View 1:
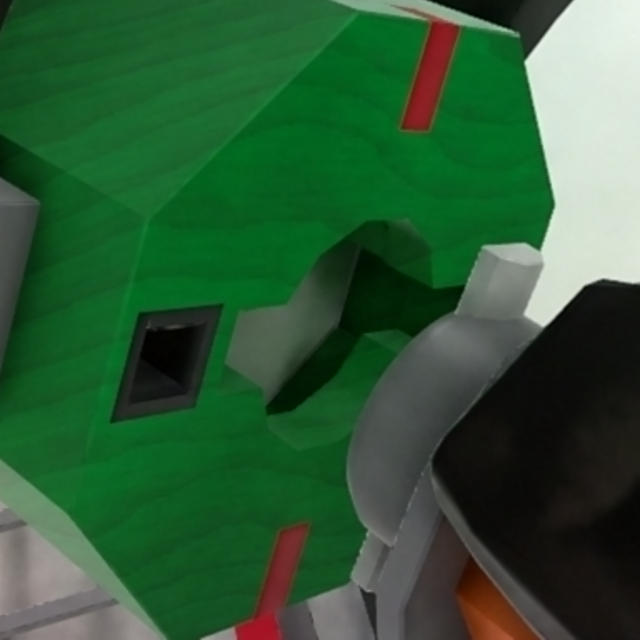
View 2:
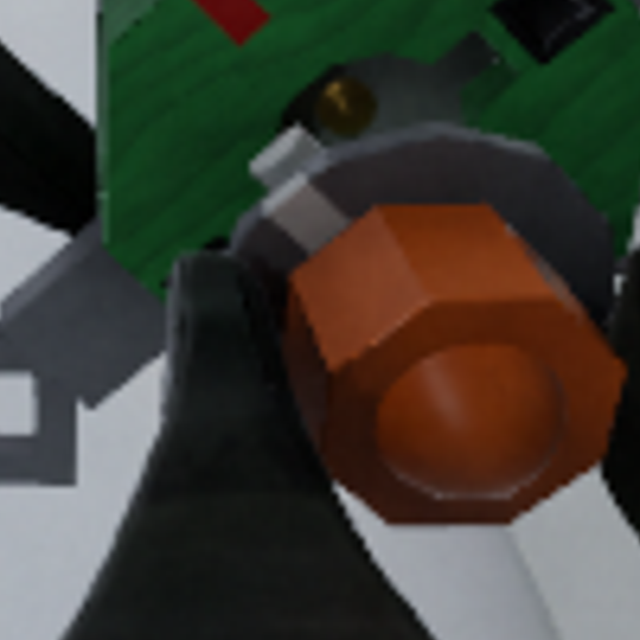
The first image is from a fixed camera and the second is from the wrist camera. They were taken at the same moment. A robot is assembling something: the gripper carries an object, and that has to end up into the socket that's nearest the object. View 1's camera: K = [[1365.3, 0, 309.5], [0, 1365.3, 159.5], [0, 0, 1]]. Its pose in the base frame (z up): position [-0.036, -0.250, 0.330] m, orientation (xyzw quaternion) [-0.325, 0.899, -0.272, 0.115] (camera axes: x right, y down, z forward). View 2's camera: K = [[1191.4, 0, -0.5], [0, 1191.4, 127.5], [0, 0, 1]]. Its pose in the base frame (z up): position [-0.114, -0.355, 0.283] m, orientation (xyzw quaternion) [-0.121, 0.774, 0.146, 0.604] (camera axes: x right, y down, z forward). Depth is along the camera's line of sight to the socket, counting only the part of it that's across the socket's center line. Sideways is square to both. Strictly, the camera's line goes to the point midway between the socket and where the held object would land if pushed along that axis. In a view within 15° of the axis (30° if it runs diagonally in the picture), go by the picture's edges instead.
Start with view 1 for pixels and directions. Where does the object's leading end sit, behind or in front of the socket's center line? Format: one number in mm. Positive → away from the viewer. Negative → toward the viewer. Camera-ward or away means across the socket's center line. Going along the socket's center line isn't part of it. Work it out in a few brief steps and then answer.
View 1: leading end at [426, 406], socket at [351, 335]
View 2: leading end at [370, 234], socket at [375, 152]
Let g be the gap along the axis, d the offset away from view 1's camera, and s the offset downward in view 1
s ≈ 2.4 mm
In view 1 it looks 9.3 mm out along the axis: 0.85 g + 0.53 d - 0.01 s = 9.3
In view 2 it looks -5.3 mm across the axis (right is positive): 0.98 d - 0.22 s = -5.3
Solving: g = 14.0 mm, d = -4.9 mm
So: -4.9

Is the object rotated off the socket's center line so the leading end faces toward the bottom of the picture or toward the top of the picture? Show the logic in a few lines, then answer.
Leading end at [426, 406]
10 mm back along its center line: [510, 466]
If it were straight, that would be at [514, 458]
The difference has a component of 9.5 px toward the bottom of the picture
At about 11.41 px/mm, that's 9.5 / 11.41 = 0.8 mm
Its tail end leans asin(0.8 / 10) = 5° that way, so its leading end points toward the top of the picture
So: Up

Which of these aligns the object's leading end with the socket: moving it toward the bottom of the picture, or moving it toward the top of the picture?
Up
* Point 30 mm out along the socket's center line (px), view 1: [602, 477]
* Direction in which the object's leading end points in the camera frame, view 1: [-0.68, -0.42, 0.60]
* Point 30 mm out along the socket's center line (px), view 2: [451, 270]
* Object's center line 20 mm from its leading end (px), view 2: [427, 339]
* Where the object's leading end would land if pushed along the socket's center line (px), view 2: [342, 182]
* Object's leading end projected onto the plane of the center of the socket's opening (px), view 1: [317, 342]

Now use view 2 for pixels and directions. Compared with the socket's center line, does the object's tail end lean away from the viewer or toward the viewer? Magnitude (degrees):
Away, 5 degrees
